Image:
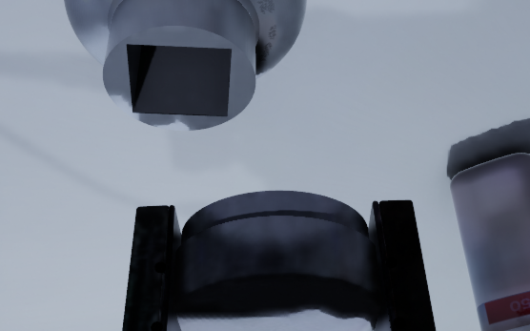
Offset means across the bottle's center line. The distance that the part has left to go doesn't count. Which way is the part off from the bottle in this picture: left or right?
right
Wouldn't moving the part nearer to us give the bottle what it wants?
Yes
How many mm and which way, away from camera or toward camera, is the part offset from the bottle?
11 mm away from the camera.
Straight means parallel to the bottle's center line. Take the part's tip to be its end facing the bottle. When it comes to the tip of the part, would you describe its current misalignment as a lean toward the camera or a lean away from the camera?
Toward
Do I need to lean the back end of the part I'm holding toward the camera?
Yes.
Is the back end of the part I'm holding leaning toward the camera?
No.
